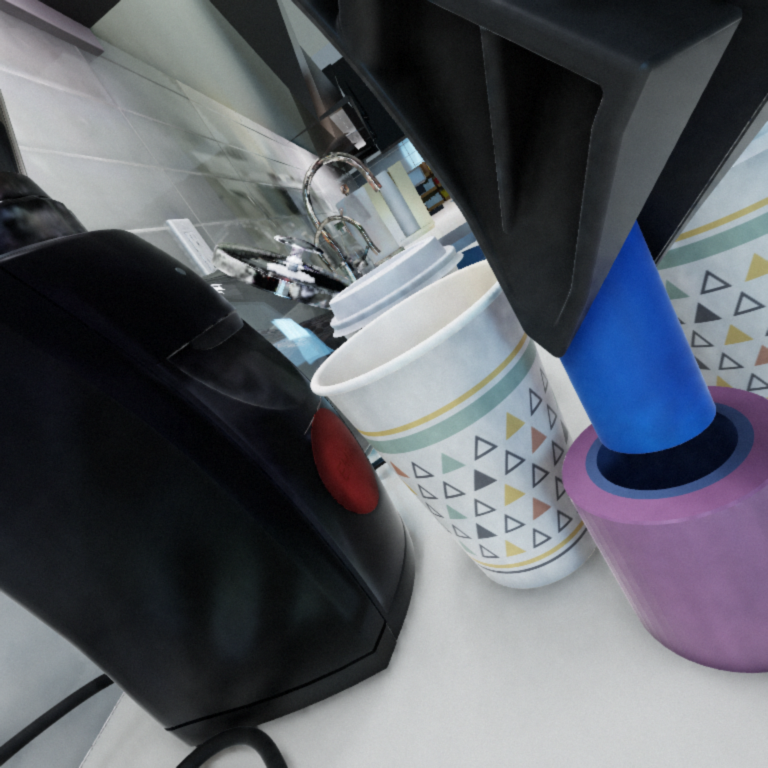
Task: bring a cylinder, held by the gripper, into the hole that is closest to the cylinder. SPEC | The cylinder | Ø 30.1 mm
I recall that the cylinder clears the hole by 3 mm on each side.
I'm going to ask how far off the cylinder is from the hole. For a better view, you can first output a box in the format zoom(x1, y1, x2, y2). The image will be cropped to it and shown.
zoom(428, 210, 768, 550)
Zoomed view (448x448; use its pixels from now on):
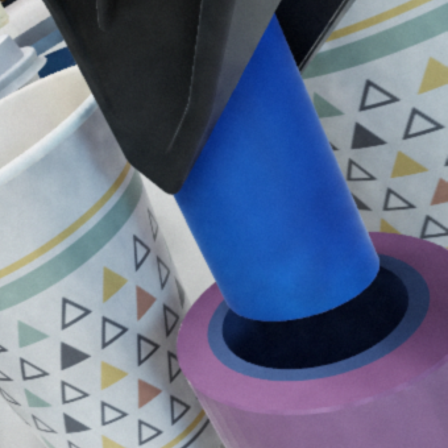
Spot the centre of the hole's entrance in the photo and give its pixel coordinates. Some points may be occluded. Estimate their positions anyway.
(307,311)
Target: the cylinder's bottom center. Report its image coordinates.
(298,280)
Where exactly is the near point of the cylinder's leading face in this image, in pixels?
(315,316)
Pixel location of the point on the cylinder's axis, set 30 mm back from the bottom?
(243,158)
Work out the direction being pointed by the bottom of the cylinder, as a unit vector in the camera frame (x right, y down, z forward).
[0.50, 0.84, 0.22]
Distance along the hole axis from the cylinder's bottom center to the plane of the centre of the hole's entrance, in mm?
7.1 mm
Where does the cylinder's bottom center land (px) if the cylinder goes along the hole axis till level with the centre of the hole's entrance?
(310,306)
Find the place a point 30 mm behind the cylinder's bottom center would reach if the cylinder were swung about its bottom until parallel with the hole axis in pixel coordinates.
(242,162)
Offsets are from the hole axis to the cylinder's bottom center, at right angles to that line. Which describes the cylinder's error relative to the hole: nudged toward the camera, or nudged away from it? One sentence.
It's nudged away from the camera.
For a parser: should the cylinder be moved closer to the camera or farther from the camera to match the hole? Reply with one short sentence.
It should be moved closer to the camera.
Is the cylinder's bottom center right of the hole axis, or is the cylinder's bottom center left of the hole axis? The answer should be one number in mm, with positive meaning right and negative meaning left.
0.9
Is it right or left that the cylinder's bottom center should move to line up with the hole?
Left
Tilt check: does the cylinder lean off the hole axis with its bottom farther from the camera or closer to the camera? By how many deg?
Closer, 4°
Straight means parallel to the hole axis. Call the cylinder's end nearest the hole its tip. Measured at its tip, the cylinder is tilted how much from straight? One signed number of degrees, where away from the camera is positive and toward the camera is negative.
-4°
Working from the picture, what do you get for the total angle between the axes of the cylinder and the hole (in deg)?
4°
